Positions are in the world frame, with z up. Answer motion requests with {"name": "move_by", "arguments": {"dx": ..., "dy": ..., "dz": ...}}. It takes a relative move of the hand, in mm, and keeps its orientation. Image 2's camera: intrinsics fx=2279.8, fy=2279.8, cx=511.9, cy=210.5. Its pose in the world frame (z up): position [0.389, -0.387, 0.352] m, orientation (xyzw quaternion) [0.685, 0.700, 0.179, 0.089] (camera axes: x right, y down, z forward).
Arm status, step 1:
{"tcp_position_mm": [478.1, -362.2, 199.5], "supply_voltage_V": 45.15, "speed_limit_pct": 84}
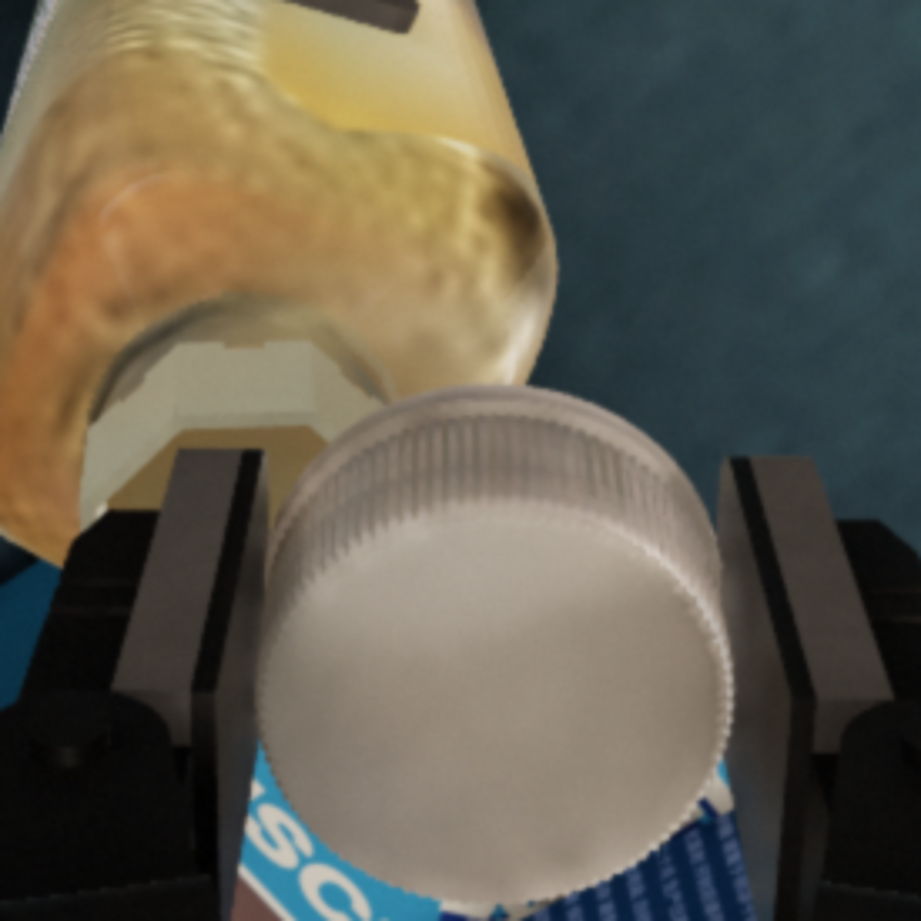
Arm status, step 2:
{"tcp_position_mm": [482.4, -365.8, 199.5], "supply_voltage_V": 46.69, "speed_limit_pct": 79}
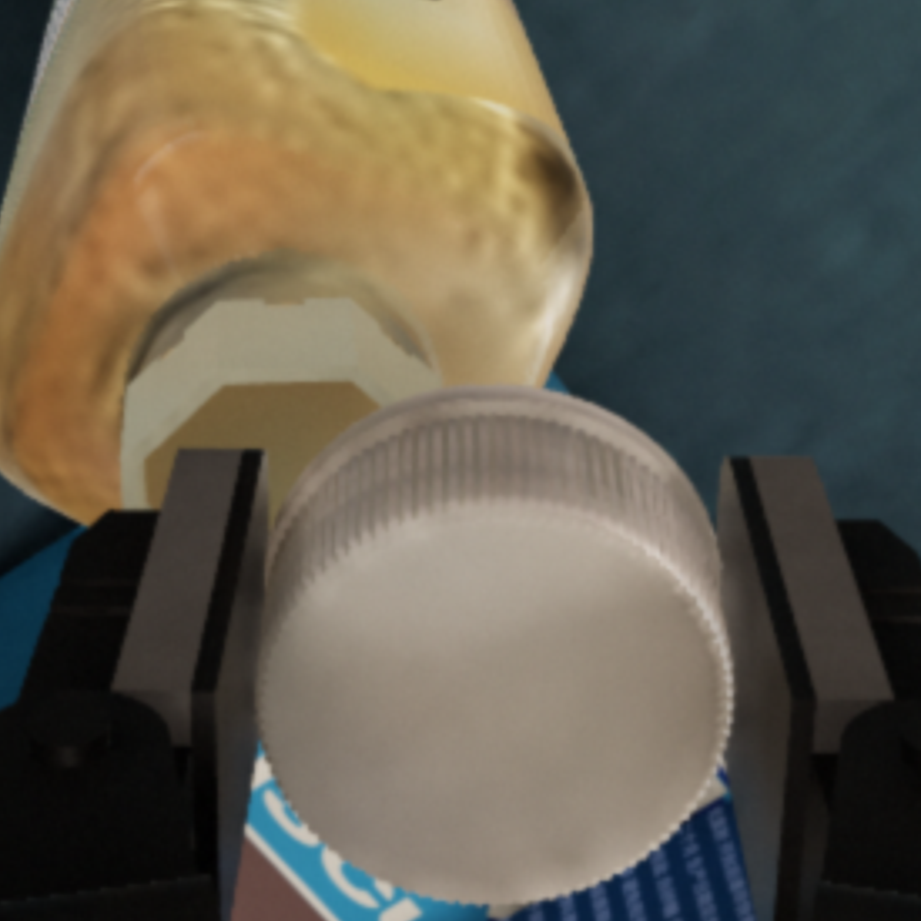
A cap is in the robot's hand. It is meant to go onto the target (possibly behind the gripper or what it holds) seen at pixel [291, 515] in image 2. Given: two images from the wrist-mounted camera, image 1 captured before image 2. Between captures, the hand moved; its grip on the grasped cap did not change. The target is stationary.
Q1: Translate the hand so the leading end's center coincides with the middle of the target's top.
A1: {"name": "move_by", "arguments": {"dx": 4.2, "dy": -15.3, "dz": -20.2}}

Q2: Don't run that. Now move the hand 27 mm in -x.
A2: {"name": "move_by", "arguments": {"dx": -27.0, "dy": 0.0, "dz": 0.0}}
